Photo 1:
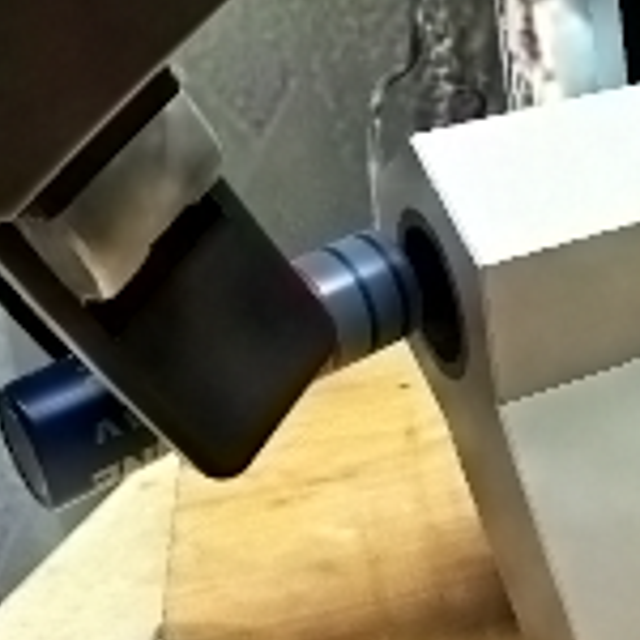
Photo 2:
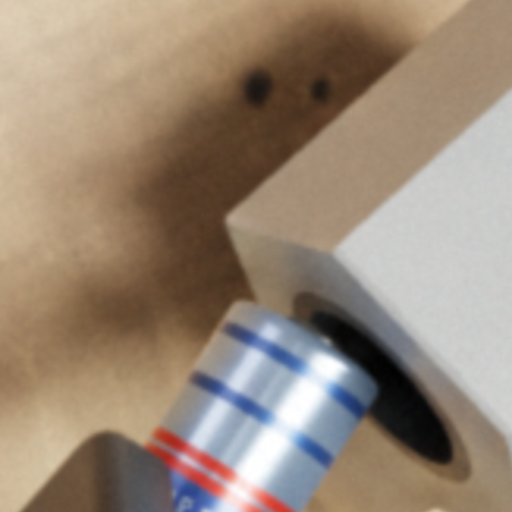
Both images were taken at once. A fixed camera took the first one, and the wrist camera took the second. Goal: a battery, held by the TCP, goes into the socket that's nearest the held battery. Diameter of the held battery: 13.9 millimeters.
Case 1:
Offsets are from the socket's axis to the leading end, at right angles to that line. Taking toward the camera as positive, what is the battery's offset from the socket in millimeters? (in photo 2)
3.1 mm
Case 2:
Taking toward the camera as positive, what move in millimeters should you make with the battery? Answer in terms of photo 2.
-3.1 mm
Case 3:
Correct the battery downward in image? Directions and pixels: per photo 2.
Yes
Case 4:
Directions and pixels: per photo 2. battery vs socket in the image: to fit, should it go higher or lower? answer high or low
low
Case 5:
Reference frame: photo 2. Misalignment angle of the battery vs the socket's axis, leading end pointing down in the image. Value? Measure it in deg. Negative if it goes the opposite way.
-15
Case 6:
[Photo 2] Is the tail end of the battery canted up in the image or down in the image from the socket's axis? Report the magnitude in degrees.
Down, 15 degrees
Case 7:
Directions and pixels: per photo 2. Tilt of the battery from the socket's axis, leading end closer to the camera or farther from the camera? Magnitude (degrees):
Closer, 8 degrees
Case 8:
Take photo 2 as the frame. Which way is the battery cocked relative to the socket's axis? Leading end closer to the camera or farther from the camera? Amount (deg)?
Closer, 8 degrees
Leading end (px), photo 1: (396,278)
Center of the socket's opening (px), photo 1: (430,294)
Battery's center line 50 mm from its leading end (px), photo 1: (24,451)
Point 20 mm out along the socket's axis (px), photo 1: (267,343)
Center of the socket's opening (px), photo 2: (380,388)
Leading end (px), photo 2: (316,330)
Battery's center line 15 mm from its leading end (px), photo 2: (217,486)
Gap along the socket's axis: 1.5 mm
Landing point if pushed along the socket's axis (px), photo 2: (330,318)
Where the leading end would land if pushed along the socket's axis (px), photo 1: (407,275)
